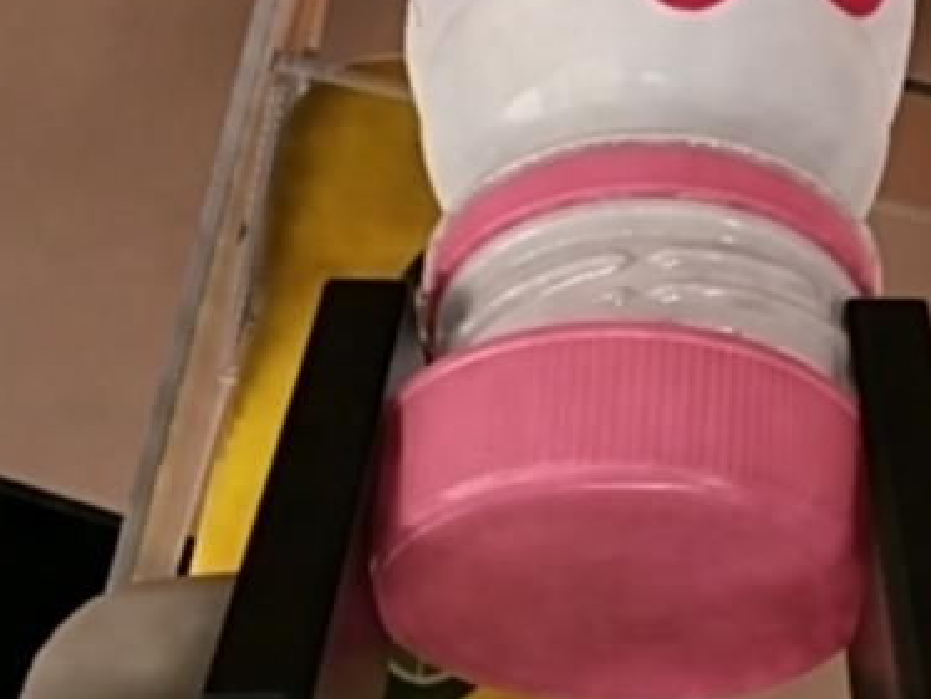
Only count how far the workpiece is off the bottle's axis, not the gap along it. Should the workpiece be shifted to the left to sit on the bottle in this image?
No

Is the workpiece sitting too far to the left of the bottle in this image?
Yes
